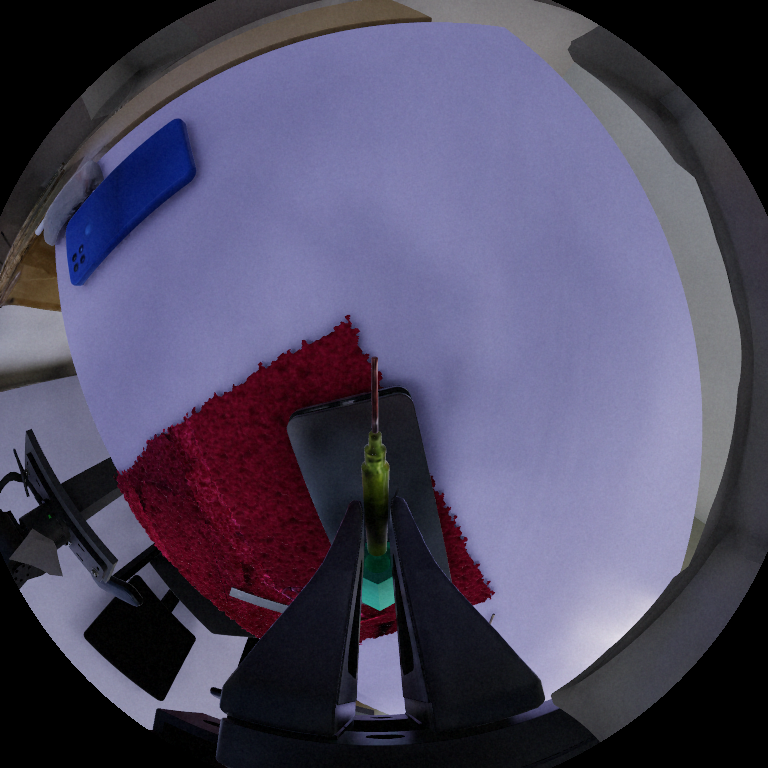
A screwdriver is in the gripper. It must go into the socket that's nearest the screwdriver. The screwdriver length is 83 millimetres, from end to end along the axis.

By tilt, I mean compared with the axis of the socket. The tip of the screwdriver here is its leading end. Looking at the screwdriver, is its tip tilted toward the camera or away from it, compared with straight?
toward
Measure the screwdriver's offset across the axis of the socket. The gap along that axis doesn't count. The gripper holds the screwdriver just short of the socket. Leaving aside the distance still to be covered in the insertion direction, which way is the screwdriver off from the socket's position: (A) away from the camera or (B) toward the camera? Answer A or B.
A
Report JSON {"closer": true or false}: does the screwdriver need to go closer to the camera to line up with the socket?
{"closer": true}
